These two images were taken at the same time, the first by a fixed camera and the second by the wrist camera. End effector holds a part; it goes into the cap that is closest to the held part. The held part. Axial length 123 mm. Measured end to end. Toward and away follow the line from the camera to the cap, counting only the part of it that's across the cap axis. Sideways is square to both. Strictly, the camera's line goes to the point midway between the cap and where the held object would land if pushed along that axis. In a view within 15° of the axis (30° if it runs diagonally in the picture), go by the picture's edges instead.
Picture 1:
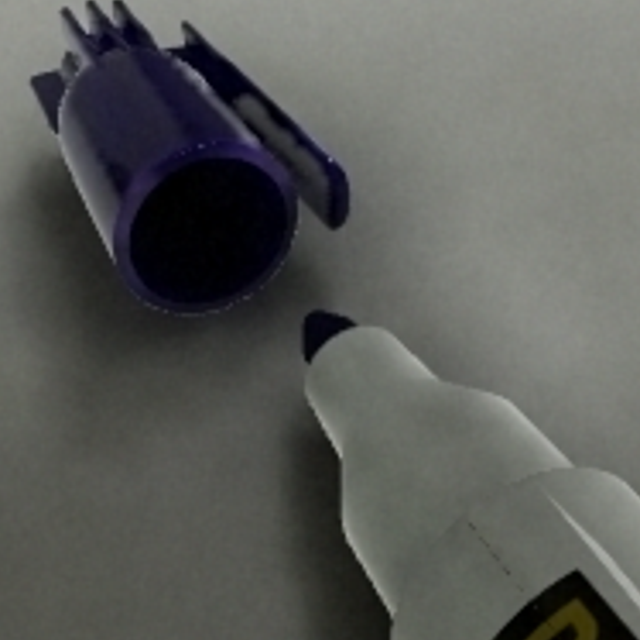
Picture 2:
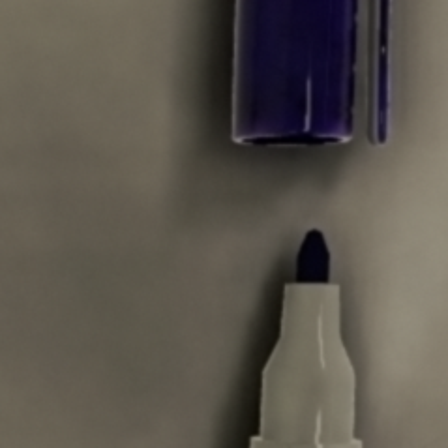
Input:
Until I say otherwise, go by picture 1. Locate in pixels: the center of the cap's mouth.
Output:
x=210, y=232
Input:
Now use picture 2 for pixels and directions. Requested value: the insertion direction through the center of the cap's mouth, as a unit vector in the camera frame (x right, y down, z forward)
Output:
[0.01, -0.98, -0.18]
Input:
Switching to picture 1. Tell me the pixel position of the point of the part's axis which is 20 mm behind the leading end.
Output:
x=443, y=488
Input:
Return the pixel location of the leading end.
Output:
x=312, y=318
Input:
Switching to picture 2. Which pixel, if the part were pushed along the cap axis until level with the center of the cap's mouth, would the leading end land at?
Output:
x=317, y=142
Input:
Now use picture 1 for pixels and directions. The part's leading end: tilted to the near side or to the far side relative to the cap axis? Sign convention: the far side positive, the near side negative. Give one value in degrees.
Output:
4
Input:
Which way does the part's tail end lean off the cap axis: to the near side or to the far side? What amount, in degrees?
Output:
4° to the near side
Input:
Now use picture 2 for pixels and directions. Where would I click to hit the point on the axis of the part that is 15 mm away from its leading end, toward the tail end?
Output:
x=310, y=340
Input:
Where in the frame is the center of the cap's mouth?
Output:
x=291, y=139
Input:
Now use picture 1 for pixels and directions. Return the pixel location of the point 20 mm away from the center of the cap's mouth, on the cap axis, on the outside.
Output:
x=308, y=379
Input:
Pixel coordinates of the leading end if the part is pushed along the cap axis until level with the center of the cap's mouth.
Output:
x=258, y=245
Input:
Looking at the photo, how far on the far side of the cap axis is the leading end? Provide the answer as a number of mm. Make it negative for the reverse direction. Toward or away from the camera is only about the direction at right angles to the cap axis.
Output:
3.8
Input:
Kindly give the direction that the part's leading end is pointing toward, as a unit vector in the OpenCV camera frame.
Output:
[-0.39, -0.38, 0.84]
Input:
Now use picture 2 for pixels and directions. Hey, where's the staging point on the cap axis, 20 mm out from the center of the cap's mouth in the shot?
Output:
x=286, y=294
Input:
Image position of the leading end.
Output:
x=314, y=228
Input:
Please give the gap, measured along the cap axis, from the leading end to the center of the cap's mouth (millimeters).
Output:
11.2
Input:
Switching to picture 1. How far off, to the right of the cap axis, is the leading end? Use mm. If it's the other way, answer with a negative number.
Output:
2.6
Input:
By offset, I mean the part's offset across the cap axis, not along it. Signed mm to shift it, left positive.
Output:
2.6 mm
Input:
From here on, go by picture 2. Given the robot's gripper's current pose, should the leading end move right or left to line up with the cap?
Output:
Left
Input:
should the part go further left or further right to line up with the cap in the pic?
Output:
further left
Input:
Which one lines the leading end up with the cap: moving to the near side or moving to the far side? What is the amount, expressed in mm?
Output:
3.1 mm to the near side
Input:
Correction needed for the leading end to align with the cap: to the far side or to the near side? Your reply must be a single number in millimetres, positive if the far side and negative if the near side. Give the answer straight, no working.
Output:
-3.1
